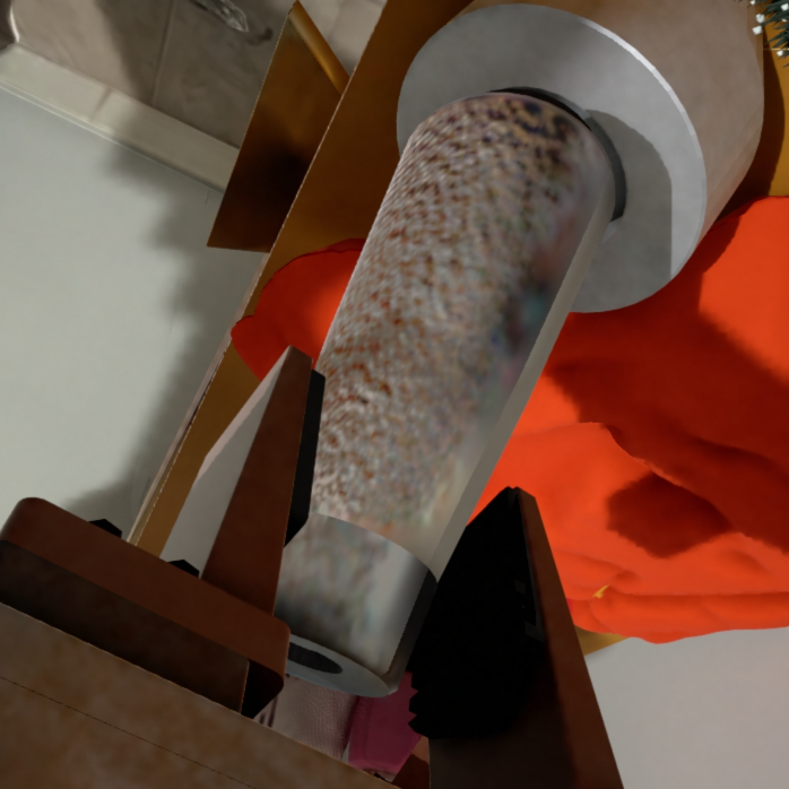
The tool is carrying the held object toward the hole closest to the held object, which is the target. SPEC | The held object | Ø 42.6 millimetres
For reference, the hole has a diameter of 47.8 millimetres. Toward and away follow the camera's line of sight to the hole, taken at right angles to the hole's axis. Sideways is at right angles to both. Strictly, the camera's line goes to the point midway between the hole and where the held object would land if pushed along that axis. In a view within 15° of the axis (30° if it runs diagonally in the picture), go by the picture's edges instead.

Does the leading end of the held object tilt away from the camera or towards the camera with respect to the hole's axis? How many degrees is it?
0 degrees
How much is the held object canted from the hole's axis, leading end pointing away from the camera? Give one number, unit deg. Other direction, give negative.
0
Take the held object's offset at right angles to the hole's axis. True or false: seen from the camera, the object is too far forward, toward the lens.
True
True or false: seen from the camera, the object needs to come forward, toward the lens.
False
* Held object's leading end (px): (520, 153)
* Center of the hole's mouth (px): (536, 177)
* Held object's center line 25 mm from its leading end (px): (483, 241)
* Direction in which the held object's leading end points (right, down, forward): [0.37, -0.82, 0.44]
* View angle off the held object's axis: 43 degrees
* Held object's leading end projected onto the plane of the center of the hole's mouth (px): (591, 77)
